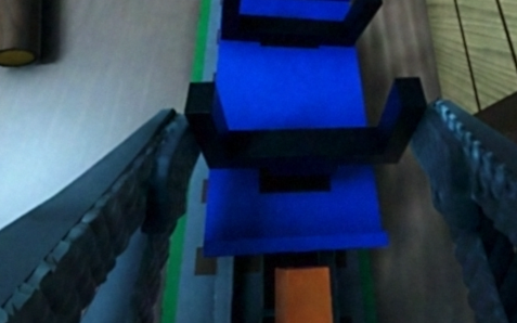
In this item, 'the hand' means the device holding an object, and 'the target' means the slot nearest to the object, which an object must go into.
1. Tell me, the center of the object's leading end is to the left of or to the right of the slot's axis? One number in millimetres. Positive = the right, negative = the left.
0

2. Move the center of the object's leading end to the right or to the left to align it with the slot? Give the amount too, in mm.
0 mm

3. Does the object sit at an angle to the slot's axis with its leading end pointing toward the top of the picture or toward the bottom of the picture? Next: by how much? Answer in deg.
Down, 9.3°

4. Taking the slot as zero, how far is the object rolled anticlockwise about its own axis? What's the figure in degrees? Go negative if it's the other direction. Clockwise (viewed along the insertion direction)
-2.0

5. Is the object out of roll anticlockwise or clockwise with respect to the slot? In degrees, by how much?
Clockwise, 2.0°

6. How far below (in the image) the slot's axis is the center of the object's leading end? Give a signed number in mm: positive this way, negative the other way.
0

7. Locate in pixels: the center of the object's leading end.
(303, 164)

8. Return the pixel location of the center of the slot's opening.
(294, 172)

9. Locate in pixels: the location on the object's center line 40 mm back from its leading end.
(306, 100)

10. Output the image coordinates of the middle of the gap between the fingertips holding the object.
(305, 128)

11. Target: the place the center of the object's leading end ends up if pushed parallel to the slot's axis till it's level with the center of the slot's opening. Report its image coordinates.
(295, 171)

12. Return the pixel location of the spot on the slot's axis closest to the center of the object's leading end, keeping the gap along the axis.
(302, 165)

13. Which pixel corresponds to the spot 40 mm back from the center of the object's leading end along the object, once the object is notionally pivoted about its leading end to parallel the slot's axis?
(340, 129)

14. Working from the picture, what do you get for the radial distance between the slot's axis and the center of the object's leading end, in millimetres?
1 mm
